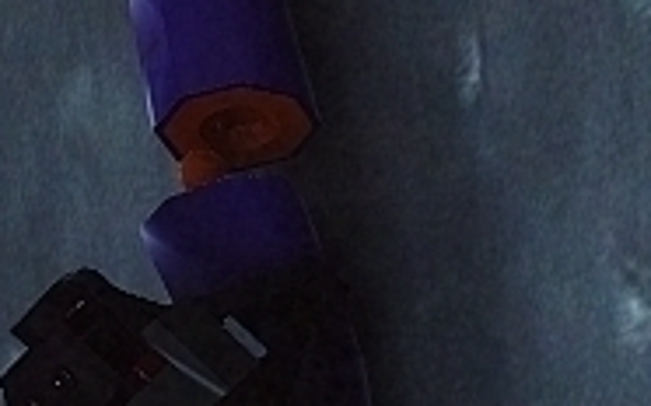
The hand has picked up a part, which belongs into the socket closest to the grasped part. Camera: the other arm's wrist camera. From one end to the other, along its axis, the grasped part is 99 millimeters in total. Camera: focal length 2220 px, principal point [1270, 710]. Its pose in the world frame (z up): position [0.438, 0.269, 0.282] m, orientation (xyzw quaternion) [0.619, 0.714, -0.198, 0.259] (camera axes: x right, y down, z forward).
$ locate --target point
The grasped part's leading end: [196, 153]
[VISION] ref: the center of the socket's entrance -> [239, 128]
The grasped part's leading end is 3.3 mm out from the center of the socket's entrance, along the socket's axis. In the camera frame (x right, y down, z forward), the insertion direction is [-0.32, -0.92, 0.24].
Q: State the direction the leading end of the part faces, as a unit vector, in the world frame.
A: [-0.85, -0.49, 0.18]
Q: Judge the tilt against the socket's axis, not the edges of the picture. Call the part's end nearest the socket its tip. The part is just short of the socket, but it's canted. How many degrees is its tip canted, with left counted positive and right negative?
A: +9°
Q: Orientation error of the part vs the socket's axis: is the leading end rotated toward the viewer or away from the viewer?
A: toward
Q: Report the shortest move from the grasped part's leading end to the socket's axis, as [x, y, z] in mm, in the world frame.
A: [-4.2, 6.9, -7.2]
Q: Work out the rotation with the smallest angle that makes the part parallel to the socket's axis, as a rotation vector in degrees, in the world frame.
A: [6, -10, 3]
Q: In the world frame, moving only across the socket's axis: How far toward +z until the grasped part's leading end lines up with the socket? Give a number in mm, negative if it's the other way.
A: -7.2
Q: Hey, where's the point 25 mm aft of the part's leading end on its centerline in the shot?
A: [237, 250]
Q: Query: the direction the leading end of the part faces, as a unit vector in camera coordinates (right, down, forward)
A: [-0.41, -0.91, 0.04]
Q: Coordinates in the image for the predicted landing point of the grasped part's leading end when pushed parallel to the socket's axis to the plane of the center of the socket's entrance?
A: [193, 141]
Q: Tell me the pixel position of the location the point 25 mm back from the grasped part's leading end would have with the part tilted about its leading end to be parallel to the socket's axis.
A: [218, 246]
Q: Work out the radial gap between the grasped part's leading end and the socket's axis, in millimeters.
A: 10.8 mm
